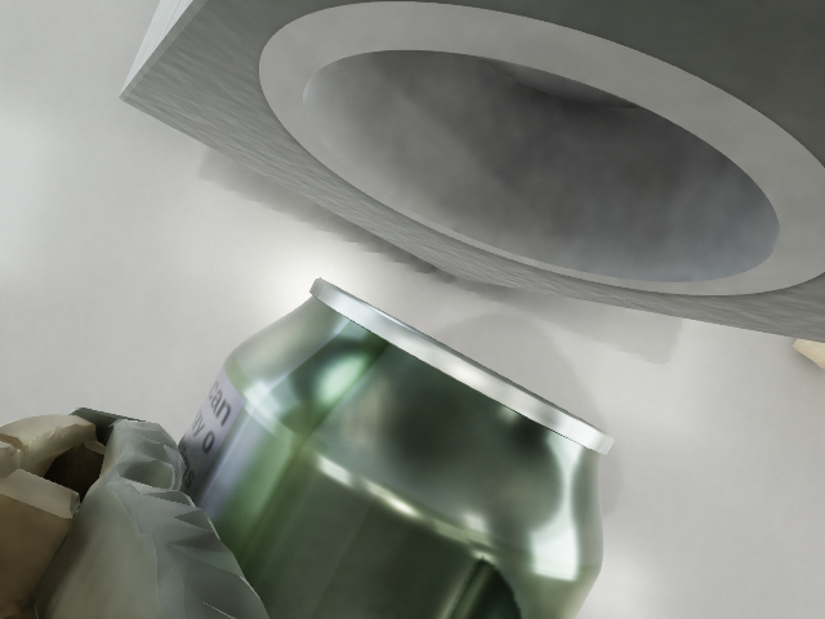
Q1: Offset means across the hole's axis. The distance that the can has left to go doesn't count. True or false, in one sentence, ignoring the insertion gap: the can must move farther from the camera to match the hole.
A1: False, it must not move farther from the camera.
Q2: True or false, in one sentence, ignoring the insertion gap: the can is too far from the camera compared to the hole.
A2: True, it is too far from the camera.
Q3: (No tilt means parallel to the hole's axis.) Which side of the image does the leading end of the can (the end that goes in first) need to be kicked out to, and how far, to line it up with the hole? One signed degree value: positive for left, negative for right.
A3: 8°
